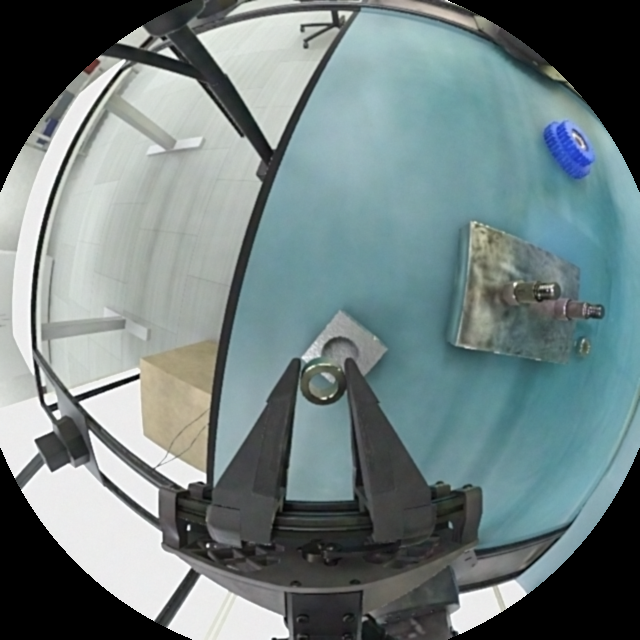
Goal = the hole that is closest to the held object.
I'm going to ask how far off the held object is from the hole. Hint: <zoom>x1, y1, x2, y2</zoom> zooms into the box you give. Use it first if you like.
<zoom>250, 300, 370, 420</zoom>
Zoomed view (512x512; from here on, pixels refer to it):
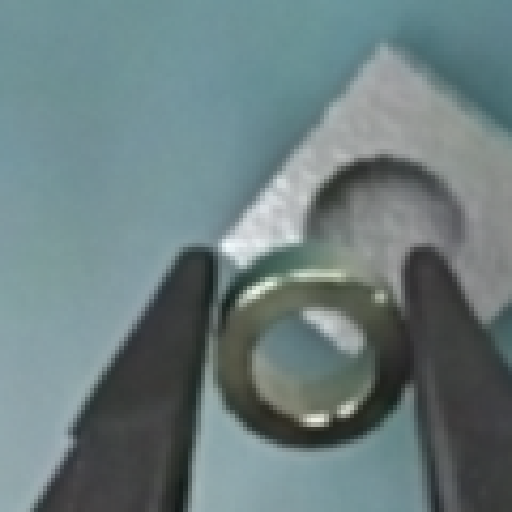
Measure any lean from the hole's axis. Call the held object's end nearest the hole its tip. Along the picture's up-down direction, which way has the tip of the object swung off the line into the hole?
Upward
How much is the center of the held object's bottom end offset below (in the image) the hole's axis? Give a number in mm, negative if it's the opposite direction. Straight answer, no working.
5.3
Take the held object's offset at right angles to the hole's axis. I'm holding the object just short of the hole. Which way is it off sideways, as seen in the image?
Left.
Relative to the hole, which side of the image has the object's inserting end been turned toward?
Left
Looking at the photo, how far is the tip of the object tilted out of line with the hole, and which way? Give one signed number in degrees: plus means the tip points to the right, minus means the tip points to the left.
-10°
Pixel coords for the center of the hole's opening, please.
[383, 236]
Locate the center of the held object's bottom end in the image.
[308, 328]
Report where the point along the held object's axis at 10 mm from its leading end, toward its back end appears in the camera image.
[312, 359]
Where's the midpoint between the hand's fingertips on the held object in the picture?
[309, 291]
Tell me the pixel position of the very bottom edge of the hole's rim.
[382, 314]
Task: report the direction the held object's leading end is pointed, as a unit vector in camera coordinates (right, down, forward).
[-0.03, -0.17, 0.98]
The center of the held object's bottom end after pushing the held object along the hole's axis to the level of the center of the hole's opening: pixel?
[334, 265]
